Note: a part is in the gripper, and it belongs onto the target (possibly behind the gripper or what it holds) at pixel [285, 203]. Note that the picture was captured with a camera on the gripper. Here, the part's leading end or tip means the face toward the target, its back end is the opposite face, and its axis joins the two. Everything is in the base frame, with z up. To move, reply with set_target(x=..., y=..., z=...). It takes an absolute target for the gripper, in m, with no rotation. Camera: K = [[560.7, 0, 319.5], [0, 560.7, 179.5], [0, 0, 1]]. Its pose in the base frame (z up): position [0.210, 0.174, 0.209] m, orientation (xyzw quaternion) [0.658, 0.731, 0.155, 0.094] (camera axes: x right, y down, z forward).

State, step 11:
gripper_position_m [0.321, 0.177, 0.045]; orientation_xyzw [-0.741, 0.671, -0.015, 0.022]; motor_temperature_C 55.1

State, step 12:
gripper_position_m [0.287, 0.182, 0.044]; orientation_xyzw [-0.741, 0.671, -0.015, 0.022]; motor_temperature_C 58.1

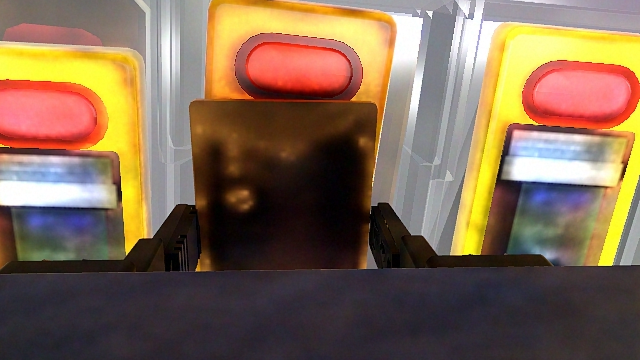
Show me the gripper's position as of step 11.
[0.321, 0.177, 0.045]

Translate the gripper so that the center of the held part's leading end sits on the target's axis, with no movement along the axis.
set_target(x=0.282, y=0.182, z=0.044)

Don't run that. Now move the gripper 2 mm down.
set_target(x=0.287, y=0.182, z=0.042)
